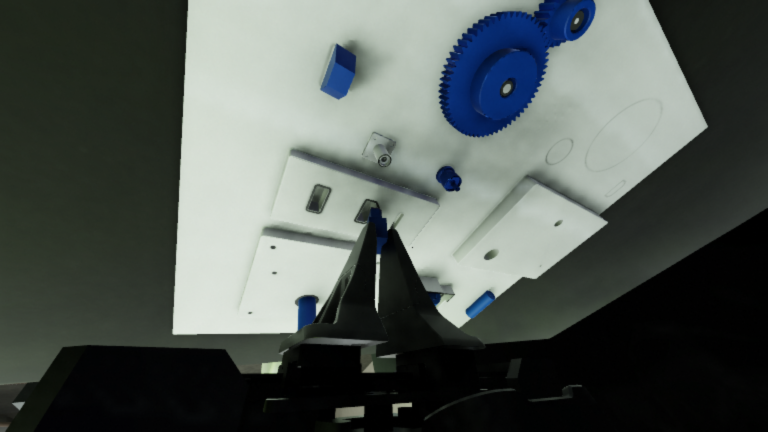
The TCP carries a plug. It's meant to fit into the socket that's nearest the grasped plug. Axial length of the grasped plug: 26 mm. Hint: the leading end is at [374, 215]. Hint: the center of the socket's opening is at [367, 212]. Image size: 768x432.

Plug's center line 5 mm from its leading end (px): [374, 220]
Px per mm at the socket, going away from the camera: 1.0
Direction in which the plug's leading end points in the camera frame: [-0.05, -0.78, 0.62]
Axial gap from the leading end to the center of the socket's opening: 0.45 cm
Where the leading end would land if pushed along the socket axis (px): [373, 211]
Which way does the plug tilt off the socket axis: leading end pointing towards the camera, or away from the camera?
Towards
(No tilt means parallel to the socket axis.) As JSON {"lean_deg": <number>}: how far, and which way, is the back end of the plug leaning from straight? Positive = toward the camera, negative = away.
{"lean_deg": -8}
